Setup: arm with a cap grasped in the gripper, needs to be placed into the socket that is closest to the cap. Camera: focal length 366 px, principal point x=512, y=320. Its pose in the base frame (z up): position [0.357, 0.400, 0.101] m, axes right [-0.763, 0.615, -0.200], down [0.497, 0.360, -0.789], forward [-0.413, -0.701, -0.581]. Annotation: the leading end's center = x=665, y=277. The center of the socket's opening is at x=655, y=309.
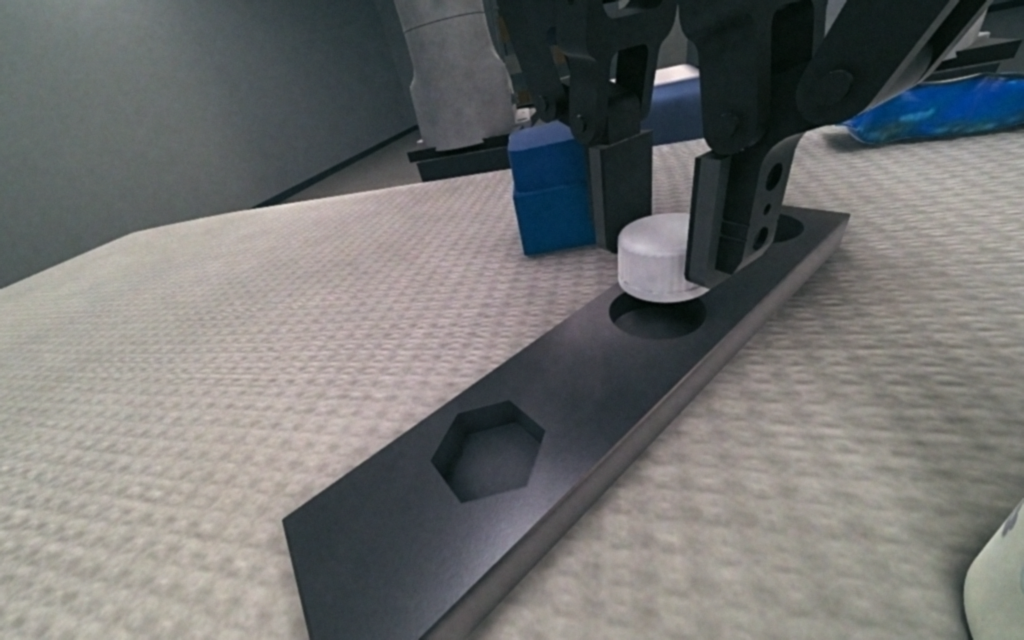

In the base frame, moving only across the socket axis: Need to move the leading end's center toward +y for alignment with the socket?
yes

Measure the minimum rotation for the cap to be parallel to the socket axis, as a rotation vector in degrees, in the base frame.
[-1, 0, 0]

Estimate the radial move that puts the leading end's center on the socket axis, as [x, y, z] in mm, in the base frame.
[7.2, 1.4, 0.0]

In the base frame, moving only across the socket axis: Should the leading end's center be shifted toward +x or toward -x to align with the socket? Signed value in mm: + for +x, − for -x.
7.2

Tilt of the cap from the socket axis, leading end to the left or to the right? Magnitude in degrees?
right, 0.6 deg

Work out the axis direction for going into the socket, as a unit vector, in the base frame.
[0.00, 0.00, -1.00]

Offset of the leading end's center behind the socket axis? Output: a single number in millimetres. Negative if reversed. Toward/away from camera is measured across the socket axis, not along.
6.9

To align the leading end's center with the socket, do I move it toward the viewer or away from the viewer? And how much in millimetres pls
toward, 6.9 mm

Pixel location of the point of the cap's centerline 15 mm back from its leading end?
x=666, y=238

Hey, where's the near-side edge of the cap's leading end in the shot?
x=664, y=303

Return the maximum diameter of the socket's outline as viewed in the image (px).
97 px

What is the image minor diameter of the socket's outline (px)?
54 px

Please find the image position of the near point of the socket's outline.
x=654, y=339

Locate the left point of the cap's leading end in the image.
x=618, y=277

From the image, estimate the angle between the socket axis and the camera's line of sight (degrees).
53.6 deg

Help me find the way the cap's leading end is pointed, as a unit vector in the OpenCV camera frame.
[0.21, 0.79, 0.57]

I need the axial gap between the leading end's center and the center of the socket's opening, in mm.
9.5 mm

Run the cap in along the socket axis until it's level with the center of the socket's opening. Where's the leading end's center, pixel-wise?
x=663, y=299
